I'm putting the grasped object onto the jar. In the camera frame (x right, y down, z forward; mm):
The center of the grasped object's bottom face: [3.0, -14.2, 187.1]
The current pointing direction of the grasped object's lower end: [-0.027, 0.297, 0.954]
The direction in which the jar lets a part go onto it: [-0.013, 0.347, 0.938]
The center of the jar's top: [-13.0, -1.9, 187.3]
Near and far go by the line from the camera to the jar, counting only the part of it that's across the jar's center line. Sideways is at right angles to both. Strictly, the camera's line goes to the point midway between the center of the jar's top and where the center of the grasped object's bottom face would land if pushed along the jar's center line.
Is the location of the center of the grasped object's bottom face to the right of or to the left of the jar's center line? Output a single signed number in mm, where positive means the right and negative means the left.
+16

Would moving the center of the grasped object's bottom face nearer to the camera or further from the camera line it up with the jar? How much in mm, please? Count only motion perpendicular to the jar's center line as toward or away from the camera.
Nearer, 11 mm

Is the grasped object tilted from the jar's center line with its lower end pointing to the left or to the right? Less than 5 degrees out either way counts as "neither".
neither

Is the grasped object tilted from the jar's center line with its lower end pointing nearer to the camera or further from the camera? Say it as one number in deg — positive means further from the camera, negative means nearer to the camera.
+3
